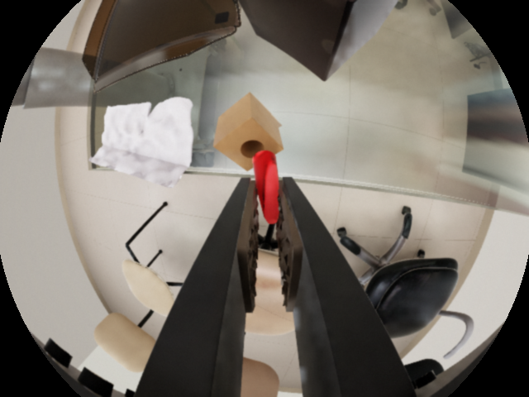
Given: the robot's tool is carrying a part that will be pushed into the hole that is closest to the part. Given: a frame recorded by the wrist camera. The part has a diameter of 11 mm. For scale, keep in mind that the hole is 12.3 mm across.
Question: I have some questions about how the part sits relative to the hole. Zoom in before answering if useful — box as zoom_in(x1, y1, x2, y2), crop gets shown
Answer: zoom_in(190, 90, 350, 250)
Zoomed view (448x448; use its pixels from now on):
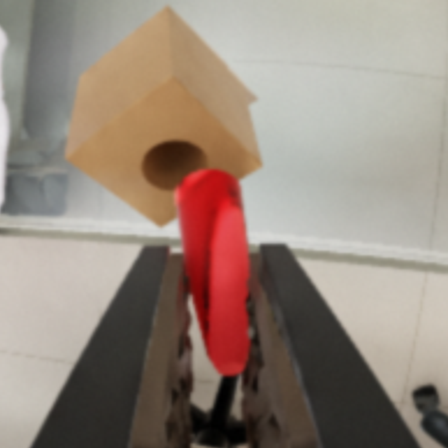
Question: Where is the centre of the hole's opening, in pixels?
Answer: [175, 166]
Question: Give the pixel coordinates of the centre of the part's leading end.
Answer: [208, 194]
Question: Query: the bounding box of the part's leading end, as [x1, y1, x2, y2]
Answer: [174, 169, 241, 218]
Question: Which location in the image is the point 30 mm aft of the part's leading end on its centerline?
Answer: [228, 354]
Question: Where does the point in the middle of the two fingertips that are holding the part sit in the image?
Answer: [215, 326]
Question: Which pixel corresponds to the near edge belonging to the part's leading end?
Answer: [207, 169]
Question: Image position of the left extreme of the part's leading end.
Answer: [174, 197]
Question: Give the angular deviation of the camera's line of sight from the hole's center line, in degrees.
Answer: 40.9°
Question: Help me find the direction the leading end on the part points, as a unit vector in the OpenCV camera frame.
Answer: [-0.09, -0.82, 0.57]
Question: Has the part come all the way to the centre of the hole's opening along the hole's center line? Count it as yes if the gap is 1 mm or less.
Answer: No
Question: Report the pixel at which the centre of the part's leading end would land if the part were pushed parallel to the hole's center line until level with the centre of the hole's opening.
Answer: [203, 153]
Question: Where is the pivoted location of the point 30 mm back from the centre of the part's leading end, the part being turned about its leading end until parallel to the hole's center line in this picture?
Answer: [226, 356]
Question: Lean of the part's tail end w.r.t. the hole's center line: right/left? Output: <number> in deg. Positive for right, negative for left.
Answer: 0.5
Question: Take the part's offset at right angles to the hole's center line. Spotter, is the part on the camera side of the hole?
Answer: Yes
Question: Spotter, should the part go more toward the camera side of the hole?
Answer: No
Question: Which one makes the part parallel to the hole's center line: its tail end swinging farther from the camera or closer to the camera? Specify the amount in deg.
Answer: Farther, 0.9°
